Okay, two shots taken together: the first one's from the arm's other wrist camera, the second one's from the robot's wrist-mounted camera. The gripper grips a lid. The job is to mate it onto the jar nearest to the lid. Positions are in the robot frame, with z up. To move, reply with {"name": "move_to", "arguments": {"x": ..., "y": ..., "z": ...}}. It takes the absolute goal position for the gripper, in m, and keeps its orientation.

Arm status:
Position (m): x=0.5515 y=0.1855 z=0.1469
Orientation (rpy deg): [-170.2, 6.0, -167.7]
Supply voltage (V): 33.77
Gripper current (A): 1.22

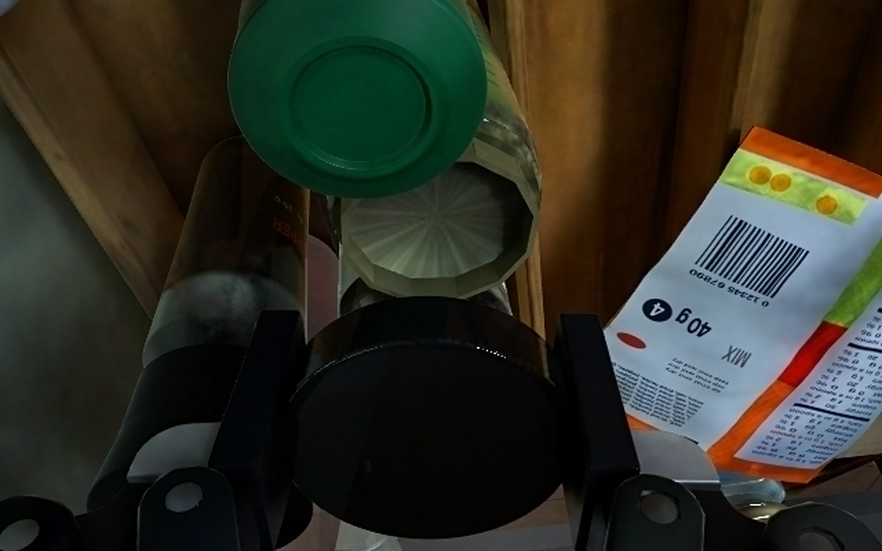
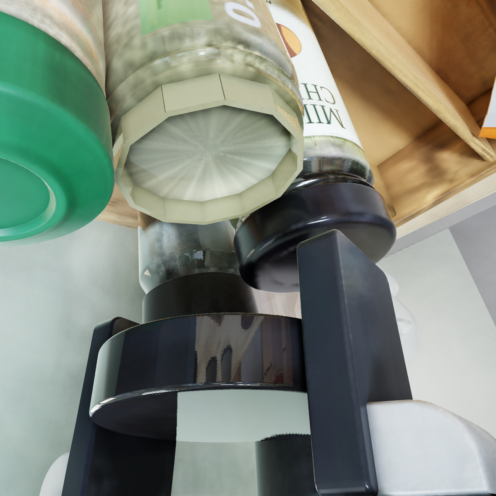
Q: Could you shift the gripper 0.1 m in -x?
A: {"name": "move_to", "arguments": {"x": 0.4515, "y": 0.1855, "z": 0.1469}}
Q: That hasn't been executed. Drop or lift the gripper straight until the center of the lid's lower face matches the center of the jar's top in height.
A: {"name": "move_to", "arguments": {"x": 0.5515, "y": 0.1855, "z": 0.1053}}
